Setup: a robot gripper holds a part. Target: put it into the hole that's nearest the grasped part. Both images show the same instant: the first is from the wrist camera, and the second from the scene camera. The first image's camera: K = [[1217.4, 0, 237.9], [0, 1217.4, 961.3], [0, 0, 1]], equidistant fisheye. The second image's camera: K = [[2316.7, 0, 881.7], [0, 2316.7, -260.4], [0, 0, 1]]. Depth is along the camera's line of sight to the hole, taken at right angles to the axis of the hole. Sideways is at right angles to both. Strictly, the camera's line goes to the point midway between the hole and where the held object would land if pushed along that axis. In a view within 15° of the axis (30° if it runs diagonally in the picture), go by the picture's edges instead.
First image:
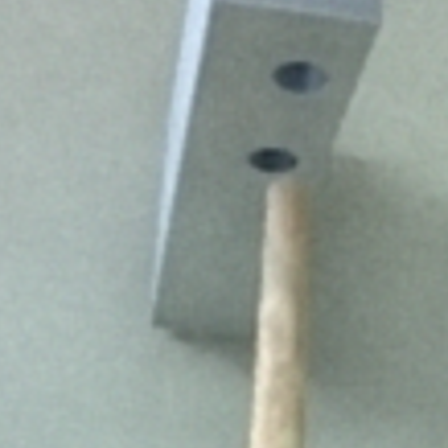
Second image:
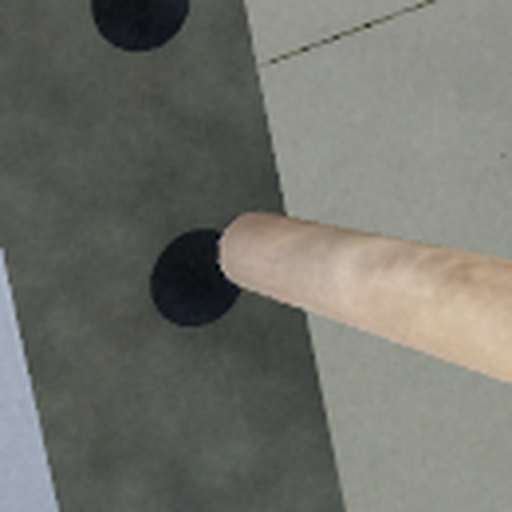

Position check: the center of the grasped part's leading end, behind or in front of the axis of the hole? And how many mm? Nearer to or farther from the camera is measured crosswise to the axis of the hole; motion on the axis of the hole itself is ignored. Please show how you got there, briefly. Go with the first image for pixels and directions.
The first image: leading end at (288, 189), hole at (273, 160)
The second image: leading end at (252, 249), hole at (198, 278)
Let g be the gap along the axis, d the offset away from the first image's camera, and s the offset to the right in the first image
s ≈ 1.9 mm
In the first image it looks 3.2 mm out along the axis: 0.82 g + 0.57 d = 3.2
In the second image it looks -2.7 mm across the axis (down is positive): 0.58 d - 0.81 s = -2.7
Solving: g = 5.3 mm, d = -2.0 mm
=> In front, 2.0 mm

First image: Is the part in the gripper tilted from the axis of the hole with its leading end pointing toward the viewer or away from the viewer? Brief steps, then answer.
Leading end at (288, 189)
20 mm back along its center line: (283, 333)
If it were straight, that would be at (279, 342)
The difference has a component of 8.5 px toward the viewer
At about 4.12 px/mm, that's 8.5 / 4.12 = 2.1 mm
Its back end leans asin(2.1 / 20) = 6° that way, so its leading end points away from the viewer
=> Away
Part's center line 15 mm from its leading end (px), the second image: (363, 279)
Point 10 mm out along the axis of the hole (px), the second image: (268, 316)
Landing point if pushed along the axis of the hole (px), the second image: (216, 230)
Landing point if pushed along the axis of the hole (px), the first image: (290, 151)

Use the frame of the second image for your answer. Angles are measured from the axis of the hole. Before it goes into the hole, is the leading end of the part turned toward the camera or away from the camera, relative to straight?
away

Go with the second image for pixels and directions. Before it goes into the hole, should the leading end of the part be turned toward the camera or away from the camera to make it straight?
toward
